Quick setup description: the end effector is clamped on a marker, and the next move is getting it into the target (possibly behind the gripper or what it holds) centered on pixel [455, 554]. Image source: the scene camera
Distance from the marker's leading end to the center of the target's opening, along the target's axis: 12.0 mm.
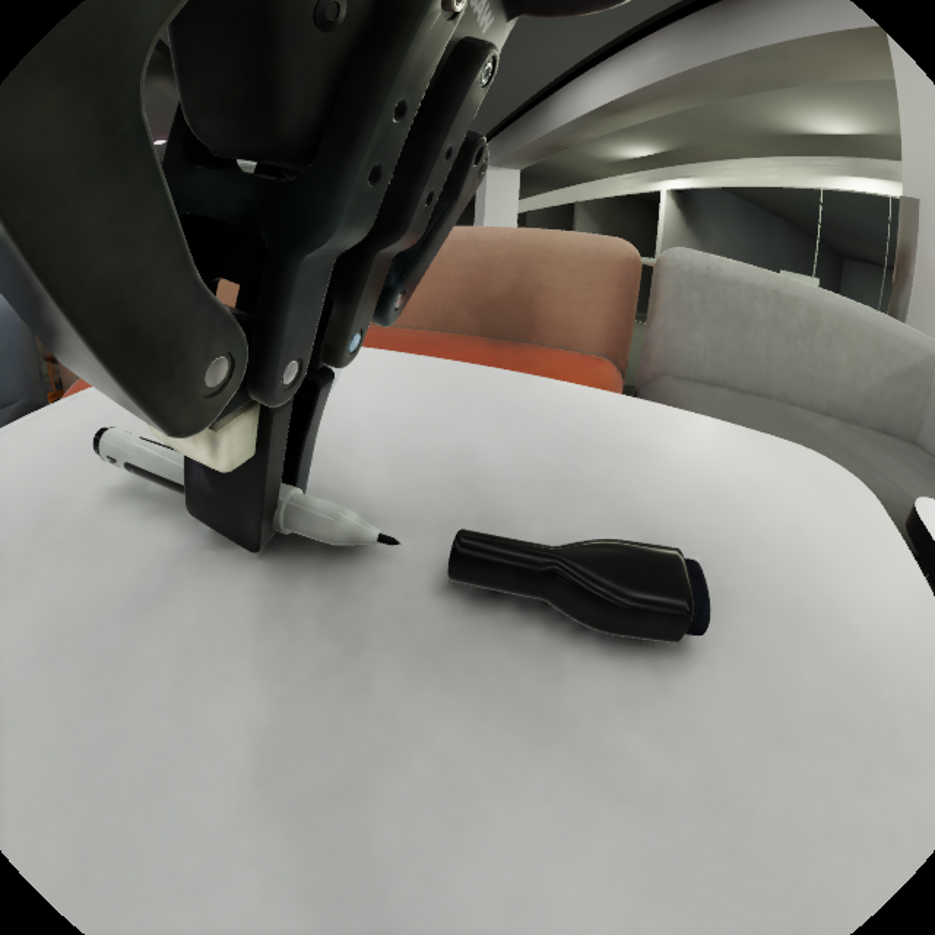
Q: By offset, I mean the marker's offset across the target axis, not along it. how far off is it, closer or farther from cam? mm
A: farther, 3.4 mm
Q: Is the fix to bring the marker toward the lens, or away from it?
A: Toward the lens, 3.4 mm.
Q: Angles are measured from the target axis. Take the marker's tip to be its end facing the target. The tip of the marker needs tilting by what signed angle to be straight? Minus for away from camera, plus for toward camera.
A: +7°
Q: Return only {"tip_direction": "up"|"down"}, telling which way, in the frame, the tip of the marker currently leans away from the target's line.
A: {"tip_direction": "down"}
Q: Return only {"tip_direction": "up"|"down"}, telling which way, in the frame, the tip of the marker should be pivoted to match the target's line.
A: {"tip_direction": "up"}
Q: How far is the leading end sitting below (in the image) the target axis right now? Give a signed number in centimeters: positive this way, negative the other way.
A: +0.03
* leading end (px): (401, 544)
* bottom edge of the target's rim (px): (450, 576)
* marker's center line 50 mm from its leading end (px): (212, 483)
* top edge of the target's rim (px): (460, 532)
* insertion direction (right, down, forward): [0.96, 0.16, -0.21]
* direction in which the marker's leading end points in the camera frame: [0.97, 0.23, -0.10]
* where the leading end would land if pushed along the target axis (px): (458, 556)
